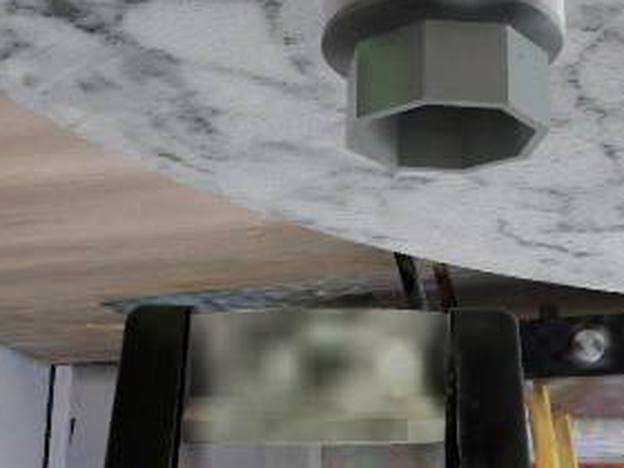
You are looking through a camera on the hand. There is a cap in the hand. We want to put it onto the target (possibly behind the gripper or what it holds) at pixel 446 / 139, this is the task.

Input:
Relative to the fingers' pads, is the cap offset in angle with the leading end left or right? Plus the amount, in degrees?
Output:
0 degrees
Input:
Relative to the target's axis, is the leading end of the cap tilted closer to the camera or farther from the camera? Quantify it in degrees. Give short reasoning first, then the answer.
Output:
If it were straight, the cap would be seen about 76° from end-on
It's seen about 87° from end-on
Its rear end leans 87 - 76 = 11° farther from the camera, so its leading end points closer to the camera
Answer: 11 degrees closer
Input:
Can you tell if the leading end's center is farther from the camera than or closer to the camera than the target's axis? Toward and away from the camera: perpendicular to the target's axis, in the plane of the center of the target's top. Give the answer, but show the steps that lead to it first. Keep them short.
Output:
Leading end at (318, 316), target at (446, 139)
Gap along the axis ≈ 23.0 mm
Pushed straight on, it lands at (322, 115)
Its miss has a component of 24.8 px closer to the camera
Scale that way ≈ 3.39 px/mm
Offset = 24.8 / 3.39 = 7.3 mm
Answer: Closer
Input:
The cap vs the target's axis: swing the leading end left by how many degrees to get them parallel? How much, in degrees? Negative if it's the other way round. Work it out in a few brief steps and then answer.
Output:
Leading end at (318, 316)
10 mm back along its center line: (317, 411)
If it were straight, that would be at (316, 409)
The difference has a component of 0.8 px right
At about 9.53 px/mm, that's 0.8 / 9.53 = 0.1 mm
Its rear end leans asin(0.1 / 10) = 1° that way, so its leading end points left
Answer: -1
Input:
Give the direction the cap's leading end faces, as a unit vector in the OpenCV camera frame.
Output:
[0.00, -1.00, 0.09]
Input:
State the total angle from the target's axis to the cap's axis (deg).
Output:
10
